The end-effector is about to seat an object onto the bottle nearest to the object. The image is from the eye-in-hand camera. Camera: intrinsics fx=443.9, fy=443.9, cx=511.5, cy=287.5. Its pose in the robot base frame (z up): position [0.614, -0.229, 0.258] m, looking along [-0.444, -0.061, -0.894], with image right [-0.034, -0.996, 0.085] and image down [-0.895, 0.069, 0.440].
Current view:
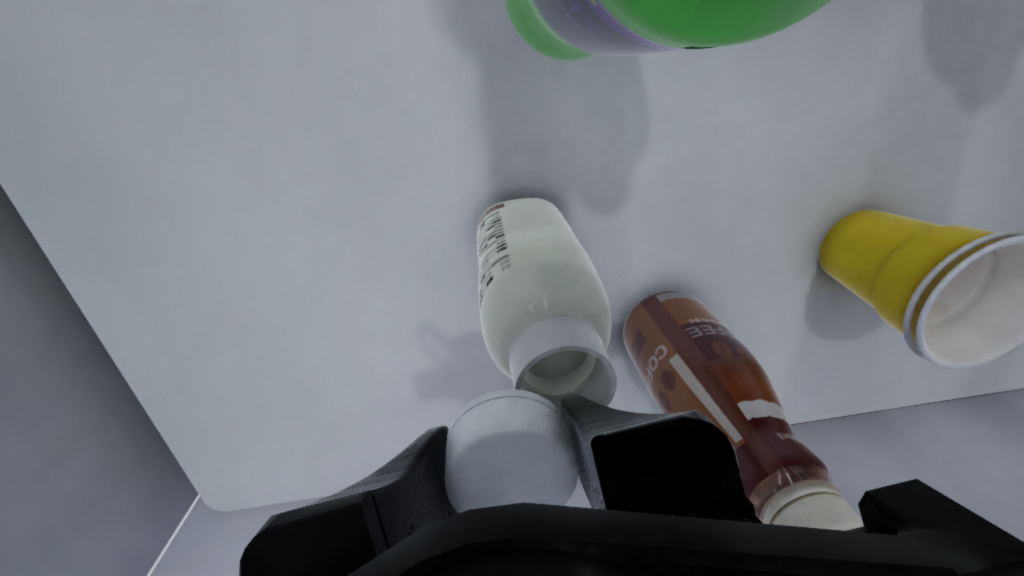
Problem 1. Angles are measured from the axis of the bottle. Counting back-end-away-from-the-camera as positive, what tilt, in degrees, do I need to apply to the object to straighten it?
6 degrees

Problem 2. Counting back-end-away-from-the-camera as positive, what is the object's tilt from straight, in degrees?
-6 degrees

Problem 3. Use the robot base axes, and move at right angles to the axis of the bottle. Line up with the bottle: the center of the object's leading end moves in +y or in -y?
-y

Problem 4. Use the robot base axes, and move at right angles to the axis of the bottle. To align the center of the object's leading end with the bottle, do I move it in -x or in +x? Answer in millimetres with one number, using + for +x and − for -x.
13.2

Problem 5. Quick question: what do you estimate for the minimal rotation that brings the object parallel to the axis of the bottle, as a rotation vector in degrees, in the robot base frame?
[0, -6, 0]

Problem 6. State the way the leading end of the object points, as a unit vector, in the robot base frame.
[-0.10, -0.01, -1.00]

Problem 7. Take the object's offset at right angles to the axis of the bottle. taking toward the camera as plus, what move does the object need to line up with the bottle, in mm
+10.4 mm

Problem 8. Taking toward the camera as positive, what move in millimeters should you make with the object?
10.4 mm
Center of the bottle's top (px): (566, 389)
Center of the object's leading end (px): (508, 441)
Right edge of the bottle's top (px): (617, 379)
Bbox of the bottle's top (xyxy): [514, 345, 617, 428]
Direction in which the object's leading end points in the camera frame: [-0.07, -0.35, 0.93]
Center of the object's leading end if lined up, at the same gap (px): (570, 403)
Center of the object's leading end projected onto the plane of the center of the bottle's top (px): (506, 425)
